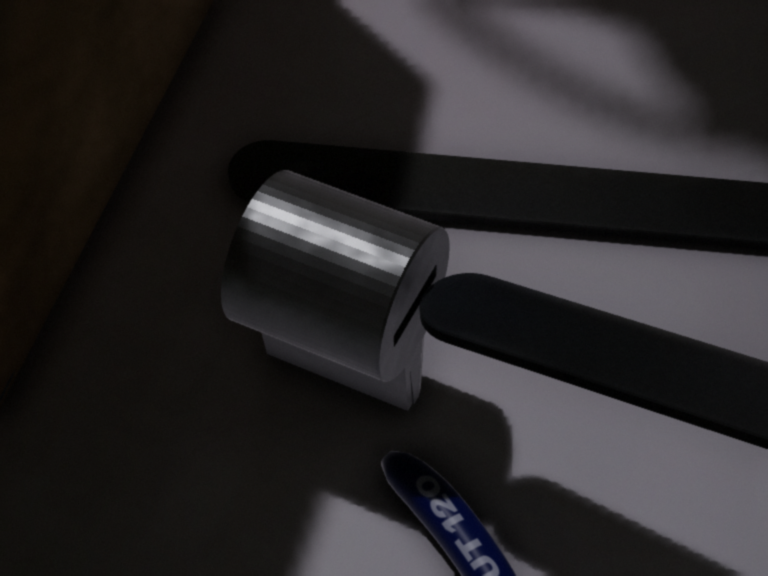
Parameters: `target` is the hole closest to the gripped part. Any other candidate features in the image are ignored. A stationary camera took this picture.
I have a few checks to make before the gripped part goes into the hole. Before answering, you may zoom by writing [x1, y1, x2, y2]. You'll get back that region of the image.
[290, 90, 720, 520]
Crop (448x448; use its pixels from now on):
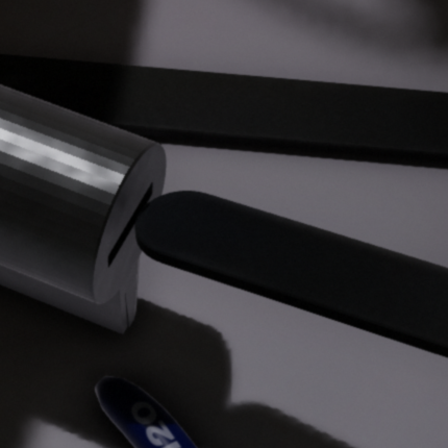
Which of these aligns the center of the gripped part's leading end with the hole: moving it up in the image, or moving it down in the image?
Down
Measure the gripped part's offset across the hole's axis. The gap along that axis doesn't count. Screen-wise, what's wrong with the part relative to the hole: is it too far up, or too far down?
It's too far up on the screen.
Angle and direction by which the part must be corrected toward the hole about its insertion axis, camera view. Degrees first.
10° counterclockwise
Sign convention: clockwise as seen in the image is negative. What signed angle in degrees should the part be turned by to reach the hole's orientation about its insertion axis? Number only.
10
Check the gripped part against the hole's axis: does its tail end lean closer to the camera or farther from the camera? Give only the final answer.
Closer
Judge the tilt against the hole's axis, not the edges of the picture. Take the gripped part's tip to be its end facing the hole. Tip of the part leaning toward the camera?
No
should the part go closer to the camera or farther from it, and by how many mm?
farther from the camera, 8 mm
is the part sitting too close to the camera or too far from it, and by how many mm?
too close to the camera, 8 mm
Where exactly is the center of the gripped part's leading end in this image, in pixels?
[141, 213]
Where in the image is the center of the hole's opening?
[130, 224]
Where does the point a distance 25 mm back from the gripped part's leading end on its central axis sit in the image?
[243, 246]
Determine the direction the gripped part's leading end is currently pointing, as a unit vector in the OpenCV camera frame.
[-0.86, -0.28, 0.42]
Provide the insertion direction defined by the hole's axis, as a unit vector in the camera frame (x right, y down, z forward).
[-0.90, -0.34, 0.28]
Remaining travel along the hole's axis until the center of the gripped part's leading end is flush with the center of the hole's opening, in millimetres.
4 mm
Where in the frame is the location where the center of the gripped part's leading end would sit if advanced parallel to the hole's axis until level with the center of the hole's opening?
[126, 208]
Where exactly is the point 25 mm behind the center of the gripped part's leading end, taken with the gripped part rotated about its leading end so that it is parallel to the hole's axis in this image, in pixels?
[245, 253]
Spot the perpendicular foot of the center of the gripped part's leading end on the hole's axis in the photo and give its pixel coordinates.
[145, 229]
